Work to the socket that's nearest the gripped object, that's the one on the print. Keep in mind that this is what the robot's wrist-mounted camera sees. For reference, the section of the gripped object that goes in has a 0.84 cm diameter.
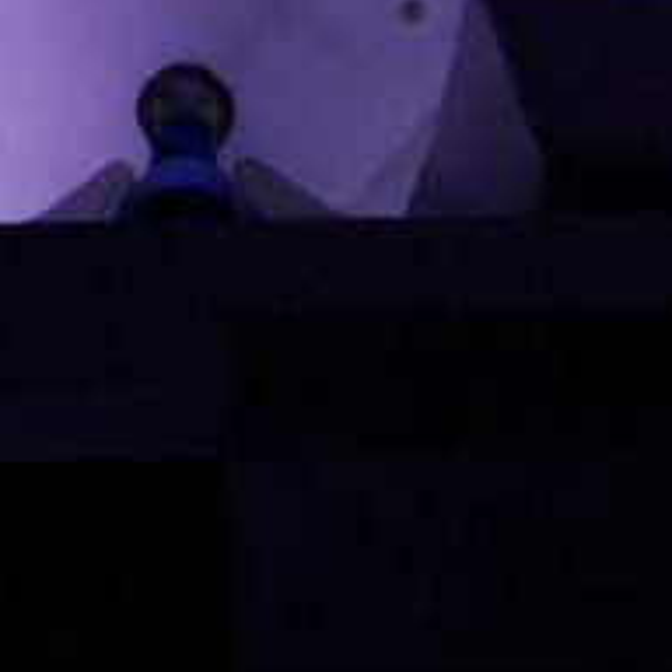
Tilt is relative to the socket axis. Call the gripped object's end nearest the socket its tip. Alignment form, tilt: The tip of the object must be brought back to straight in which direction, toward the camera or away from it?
The tip must be brought back 4.1° toward the camera.
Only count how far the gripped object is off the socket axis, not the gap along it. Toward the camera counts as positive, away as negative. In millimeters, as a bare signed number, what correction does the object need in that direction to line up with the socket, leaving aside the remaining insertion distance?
2.8
